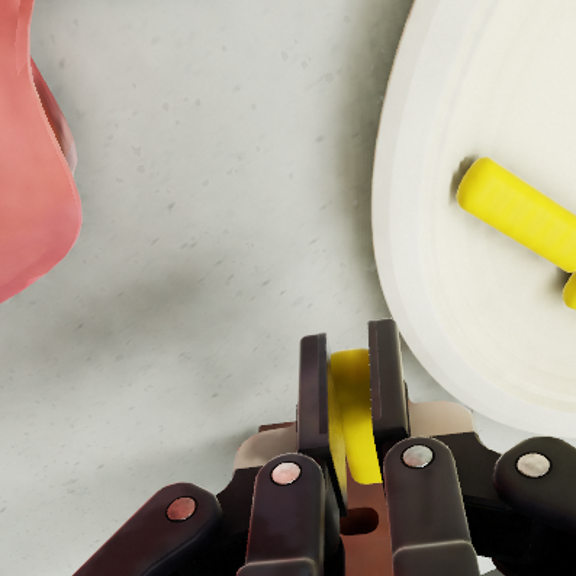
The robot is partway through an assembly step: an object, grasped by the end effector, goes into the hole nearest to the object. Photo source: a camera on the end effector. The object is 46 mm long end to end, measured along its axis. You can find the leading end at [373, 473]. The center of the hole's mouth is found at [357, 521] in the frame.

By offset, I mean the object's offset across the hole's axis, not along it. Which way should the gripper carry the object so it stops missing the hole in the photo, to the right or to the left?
It should carry it to the left.
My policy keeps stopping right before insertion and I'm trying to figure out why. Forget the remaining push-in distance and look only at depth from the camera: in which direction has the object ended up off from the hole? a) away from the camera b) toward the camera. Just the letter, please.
a
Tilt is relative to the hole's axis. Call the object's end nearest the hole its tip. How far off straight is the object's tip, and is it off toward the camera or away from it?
9°, away from the camera
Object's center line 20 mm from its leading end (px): [364, 430]
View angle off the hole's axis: 39 degrees
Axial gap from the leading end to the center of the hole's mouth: 17 mm
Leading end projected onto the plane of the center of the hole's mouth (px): [380, 511]
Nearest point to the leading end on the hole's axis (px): [348, 483]
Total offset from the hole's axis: 8 mm
